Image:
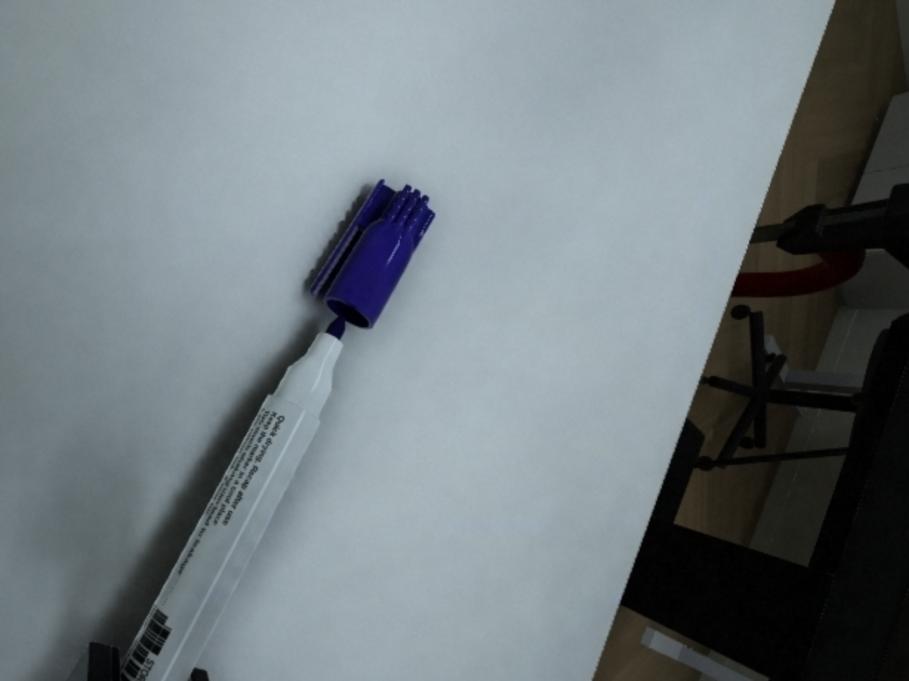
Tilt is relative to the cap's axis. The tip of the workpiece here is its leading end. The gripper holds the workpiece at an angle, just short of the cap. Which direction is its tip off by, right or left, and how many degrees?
Left, 2 degrees
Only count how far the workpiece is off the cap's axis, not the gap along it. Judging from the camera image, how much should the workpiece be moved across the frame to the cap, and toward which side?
0.8 mm toward the right
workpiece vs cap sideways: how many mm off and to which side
0.8 mm, left
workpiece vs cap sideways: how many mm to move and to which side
0.8 mm, right
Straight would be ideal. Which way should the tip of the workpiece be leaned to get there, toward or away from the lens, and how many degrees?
Toward the lens, 5°
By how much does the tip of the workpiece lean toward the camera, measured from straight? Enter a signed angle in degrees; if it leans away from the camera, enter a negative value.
-5°
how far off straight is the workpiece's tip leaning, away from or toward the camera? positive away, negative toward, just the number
+5°
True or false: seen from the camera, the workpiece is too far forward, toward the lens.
True
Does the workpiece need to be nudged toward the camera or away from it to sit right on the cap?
Away from it
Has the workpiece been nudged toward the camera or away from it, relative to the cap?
Toward it
